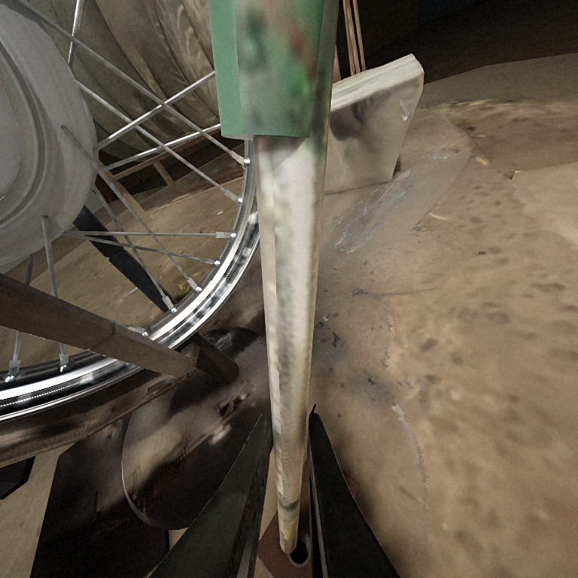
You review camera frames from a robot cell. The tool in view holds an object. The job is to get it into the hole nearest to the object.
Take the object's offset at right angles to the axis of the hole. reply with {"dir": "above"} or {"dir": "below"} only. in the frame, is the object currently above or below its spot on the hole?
{"dir": "above"}
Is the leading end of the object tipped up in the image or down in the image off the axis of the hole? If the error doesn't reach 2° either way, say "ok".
ok
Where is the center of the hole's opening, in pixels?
(298, 547)
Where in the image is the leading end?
(288, 540)
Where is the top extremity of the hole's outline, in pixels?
(298, 531)
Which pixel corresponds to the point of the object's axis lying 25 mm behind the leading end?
(288, 531)
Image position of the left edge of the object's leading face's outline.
(280, 540)
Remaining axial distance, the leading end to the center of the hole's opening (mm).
Can't tell exactly from nearly end-on: probably 0 to 6 mm. A side view would help.
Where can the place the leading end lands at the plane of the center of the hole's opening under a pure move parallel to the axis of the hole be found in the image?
(288, 541)
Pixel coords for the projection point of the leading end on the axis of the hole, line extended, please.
(298, 546)
